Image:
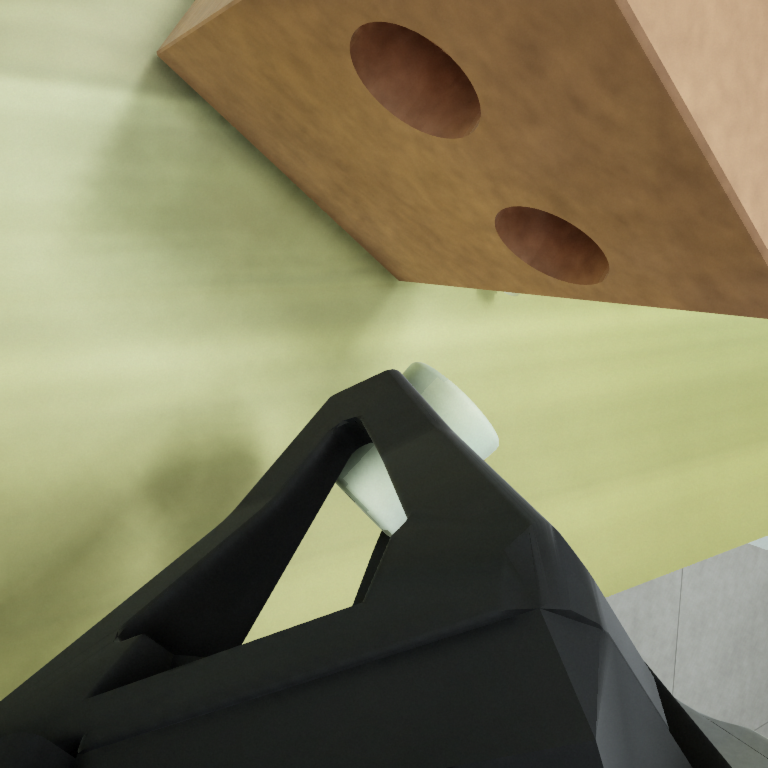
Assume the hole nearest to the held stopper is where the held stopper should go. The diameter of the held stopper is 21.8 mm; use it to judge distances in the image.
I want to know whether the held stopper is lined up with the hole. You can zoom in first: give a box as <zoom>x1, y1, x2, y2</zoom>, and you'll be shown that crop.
<zoom>298, 170, 768, 640</zoom>
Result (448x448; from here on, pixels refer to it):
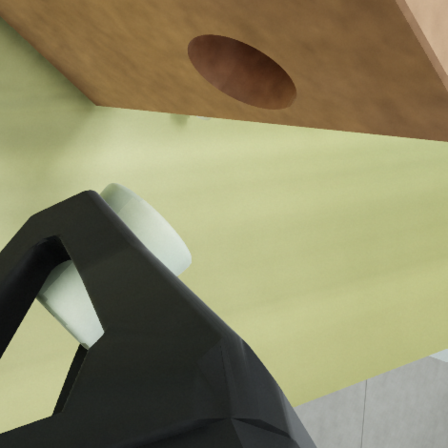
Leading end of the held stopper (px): (151, 221)
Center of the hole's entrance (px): (240, 73)
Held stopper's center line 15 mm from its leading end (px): (96, 277)
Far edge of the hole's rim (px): (227, 95)
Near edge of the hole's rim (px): (255, 48)
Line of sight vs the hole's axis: 64°
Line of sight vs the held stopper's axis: 78°
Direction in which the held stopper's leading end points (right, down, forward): [0.71, -0.69, 0.16]
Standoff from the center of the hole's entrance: 35 mm
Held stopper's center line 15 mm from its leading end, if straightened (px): (111, 289)
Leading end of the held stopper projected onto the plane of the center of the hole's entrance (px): (238, 74)
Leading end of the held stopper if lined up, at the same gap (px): (152, 222)
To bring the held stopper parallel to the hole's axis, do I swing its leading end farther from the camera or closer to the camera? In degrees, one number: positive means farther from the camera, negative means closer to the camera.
-1
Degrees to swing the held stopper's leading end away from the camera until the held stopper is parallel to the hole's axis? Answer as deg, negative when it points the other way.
-1
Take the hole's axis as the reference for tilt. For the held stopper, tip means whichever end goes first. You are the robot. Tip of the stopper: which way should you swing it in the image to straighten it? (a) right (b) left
b
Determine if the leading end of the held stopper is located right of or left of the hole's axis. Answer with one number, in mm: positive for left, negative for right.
0
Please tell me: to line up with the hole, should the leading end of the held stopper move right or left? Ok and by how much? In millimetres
0 mm
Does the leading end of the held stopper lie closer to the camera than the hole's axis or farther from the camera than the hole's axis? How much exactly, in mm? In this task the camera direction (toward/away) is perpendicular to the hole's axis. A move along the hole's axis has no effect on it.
0 mm
